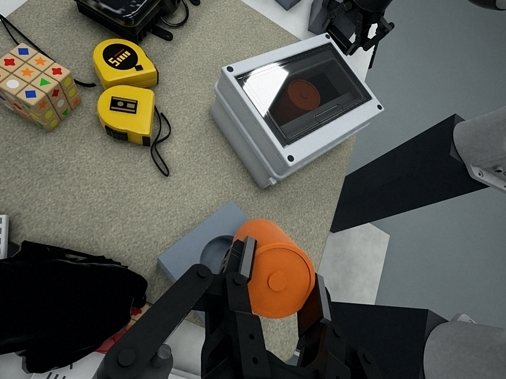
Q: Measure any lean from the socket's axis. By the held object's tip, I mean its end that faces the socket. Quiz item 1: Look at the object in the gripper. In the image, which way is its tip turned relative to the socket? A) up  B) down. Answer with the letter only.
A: A

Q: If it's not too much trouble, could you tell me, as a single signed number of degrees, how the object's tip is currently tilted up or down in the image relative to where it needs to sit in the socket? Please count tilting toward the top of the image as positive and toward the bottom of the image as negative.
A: +18°

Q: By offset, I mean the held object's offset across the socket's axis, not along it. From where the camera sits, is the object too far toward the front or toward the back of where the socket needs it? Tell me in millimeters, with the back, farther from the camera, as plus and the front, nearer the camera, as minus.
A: +24.6 mm

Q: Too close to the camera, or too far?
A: Too far.

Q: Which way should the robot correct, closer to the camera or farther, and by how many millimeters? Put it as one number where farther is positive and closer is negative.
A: -24.6 mm

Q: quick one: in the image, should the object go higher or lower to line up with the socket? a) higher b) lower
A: b

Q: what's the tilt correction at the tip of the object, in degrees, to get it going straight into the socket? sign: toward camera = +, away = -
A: +19°

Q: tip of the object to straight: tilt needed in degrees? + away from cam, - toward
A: -19°
